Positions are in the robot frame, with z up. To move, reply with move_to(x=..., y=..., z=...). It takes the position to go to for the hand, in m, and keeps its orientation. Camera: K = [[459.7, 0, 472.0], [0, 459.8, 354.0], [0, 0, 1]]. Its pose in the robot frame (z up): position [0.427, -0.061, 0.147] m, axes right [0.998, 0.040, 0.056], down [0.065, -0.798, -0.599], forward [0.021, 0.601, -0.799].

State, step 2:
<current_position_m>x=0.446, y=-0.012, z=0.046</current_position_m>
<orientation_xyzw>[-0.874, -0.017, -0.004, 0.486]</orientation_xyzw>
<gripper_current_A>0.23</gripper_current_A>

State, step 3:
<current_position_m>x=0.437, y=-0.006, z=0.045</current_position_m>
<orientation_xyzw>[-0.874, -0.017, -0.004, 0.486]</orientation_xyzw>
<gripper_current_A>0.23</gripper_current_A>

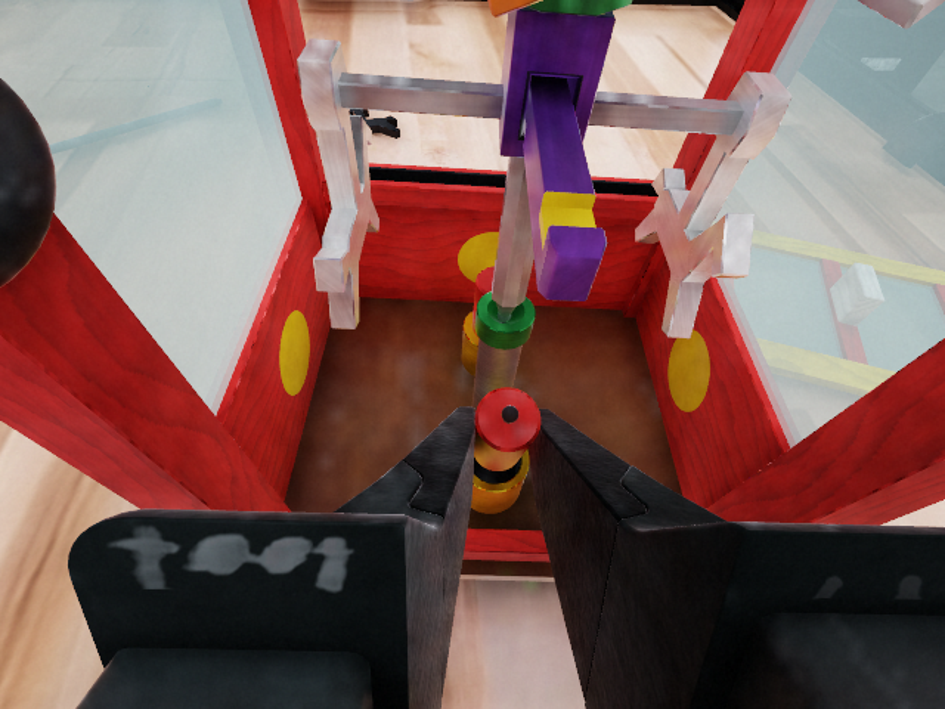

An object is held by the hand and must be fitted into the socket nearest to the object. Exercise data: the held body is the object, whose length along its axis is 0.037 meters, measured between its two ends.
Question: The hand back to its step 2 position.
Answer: move_to(x=0.446, y=-0.012, z=0.046)

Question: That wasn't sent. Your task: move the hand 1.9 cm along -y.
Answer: move_to(x=0.437, y=-0.025, z=0.045)
